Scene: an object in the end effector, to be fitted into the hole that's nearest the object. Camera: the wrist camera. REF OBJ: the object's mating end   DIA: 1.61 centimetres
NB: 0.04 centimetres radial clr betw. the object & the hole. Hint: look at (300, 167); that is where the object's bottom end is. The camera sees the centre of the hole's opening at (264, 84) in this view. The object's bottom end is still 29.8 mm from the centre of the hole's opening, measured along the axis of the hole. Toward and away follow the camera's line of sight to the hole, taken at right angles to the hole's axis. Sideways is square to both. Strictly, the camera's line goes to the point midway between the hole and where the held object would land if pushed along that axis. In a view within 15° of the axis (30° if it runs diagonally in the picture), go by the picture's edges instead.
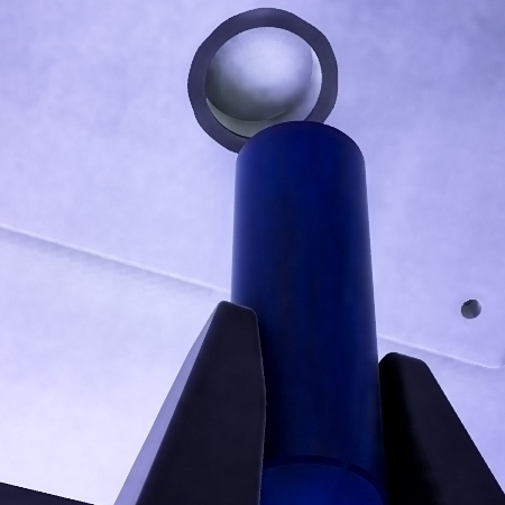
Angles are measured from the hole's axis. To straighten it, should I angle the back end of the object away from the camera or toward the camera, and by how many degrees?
Toward the camera, 15 degrees

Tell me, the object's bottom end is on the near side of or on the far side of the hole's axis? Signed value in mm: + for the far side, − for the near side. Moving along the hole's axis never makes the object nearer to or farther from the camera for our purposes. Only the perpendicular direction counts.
0

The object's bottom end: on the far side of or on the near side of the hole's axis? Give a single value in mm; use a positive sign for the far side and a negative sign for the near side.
0

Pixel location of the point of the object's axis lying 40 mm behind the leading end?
(305, 430)

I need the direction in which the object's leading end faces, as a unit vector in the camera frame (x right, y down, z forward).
[0.01, -0.69, 0.73]

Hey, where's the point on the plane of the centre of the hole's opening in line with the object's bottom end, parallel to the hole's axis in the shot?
(263, 88)
